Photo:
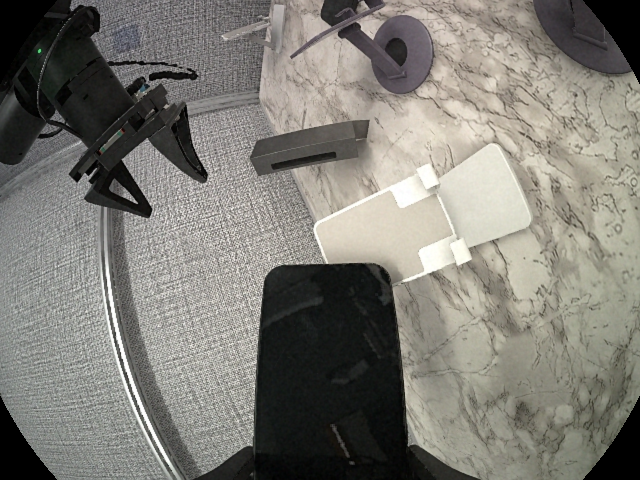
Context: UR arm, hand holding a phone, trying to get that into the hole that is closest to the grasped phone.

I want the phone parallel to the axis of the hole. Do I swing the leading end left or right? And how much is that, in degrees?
right, 1°
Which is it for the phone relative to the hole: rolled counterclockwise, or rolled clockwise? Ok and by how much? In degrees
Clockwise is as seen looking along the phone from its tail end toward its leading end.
clockwise, 11°
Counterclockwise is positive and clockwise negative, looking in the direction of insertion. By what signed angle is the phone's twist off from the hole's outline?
-11°
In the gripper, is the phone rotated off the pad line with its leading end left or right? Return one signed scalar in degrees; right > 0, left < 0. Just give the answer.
0
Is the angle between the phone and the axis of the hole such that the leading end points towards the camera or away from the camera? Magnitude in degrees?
towards, 1°
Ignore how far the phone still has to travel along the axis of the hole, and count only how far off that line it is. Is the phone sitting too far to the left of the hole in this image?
No
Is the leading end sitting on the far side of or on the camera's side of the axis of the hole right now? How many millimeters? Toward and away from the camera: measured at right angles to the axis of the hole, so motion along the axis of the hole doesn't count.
camera's side, 31 mm
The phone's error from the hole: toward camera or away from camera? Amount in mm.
Toward camera, 31 mm.
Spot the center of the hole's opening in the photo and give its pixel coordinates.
[303, 160]
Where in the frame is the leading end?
[326, 266]
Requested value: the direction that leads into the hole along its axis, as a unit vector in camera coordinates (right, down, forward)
[0.01, -0.80, 0.59]
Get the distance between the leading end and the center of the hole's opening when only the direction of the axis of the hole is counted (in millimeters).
146 mm
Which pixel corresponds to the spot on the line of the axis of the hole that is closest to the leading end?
[292, 287]
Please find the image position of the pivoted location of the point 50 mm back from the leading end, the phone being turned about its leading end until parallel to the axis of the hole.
[327, 352]
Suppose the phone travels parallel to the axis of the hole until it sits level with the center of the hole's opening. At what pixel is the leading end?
[325, 137]
